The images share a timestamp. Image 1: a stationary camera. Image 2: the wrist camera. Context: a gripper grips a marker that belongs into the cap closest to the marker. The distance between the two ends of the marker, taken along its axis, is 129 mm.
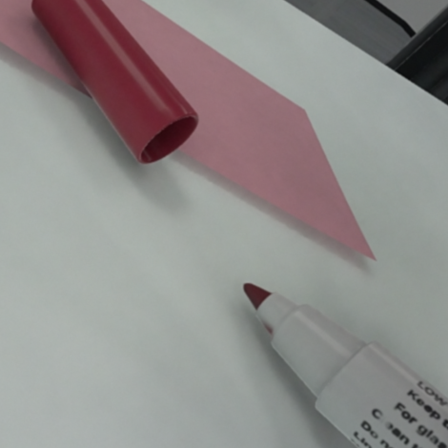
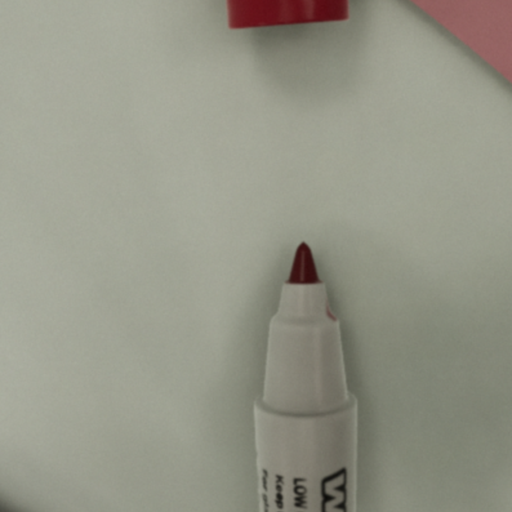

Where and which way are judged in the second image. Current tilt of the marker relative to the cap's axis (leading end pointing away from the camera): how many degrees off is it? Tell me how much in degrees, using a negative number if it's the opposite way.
15
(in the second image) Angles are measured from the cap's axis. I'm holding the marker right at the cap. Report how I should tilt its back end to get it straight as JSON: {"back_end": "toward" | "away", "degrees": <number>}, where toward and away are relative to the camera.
{"back_end": "away", "degrees": 15}
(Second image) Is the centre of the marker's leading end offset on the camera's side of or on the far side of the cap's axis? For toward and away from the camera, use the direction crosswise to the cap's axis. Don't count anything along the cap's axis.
Far side
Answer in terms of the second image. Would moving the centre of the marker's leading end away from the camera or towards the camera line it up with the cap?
Towards
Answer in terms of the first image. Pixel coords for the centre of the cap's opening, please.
(169, 140)
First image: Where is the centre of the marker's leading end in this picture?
(243, 283)
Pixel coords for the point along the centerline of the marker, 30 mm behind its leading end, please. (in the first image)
(368, 393)
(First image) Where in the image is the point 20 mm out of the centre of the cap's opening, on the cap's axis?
(227, 215)
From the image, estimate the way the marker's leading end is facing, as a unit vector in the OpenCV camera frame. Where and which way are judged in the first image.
[-0.64, -0.59, 0.49]
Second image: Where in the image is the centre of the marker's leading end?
(303, 241)
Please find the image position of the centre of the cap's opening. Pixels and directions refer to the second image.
(288, 24)
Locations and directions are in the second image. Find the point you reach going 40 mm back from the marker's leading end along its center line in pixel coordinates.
(306, 483)
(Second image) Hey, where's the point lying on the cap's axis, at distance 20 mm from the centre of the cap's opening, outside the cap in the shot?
(299, 171)
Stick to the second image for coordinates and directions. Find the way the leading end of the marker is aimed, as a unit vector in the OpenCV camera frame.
[0.00, -0.97, -0.22]
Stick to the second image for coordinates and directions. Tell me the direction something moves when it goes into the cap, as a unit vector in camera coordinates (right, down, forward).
[-0.05, -0.88, -0.47]
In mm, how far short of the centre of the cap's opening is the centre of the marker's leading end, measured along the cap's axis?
32.2 mm
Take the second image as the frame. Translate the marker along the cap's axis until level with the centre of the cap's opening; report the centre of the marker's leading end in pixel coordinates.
(287, 24)
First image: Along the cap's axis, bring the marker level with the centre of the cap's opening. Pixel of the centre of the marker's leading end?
(149, 159)
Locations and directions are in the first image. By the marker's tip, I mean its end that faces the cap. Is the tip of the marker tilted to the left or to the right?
The tip is tilted to the left.
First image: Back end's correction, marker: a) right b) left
b
